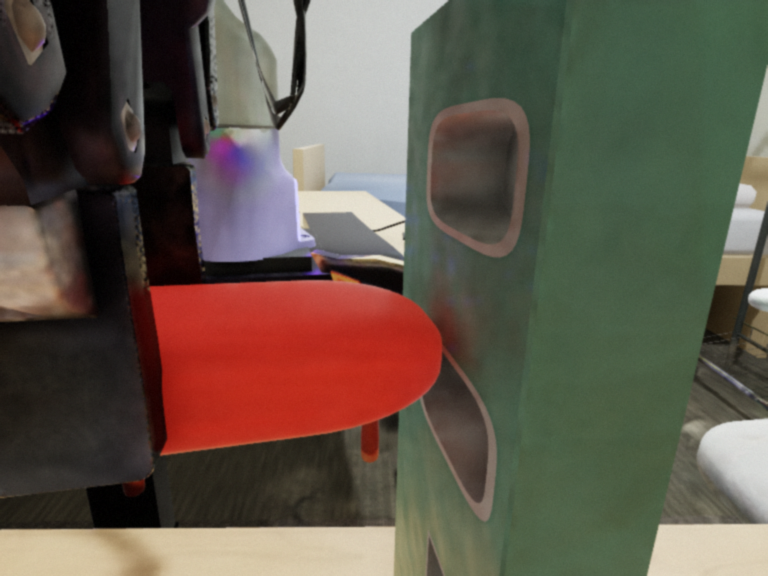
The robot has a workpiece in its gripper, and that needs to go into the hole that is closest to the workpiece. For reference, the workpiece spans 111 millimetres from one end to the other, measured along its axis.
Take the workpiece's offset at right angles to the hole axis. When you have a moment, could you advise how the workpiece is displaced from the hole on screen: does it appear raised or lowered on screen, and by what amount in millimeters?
Raised, 14.1 mm
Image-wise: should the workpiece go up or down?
Down
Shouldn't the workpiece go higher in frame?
No
